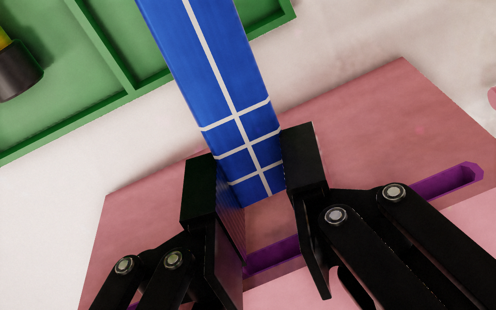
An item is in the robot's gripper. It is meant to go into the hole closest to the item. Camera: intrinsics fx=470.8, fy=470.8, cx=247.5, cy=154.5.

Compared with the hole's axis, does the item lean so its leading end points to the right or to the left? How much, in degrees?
4° left

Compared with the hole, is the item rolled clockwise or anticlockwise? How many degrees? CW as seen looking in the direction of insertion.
6° anticlockwise

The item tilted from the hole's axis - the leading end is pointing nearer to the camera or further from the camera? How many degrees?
5° further

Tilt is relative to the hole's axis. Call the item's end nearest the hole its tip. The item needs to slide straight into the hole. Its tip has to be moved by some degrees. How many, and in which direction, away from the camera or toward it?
5 degrees, toward the camera.

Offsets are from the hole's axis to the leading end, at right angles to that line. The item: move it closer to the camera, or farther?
Closer

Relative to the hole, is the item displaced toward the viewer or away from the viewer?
Away from the viewer

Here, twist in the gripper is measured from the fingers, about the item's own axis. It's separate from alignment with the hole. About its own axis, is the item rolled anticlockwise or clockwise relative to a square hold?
anticlockwise
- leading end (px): (269, 194)
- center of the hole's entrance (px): (278, 253)
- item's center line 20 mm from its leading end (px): (241, 130)
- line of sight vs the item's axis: 49°
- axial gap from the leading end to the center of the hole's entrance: 10 mm
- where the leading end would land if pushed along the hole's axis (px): (285, 222)
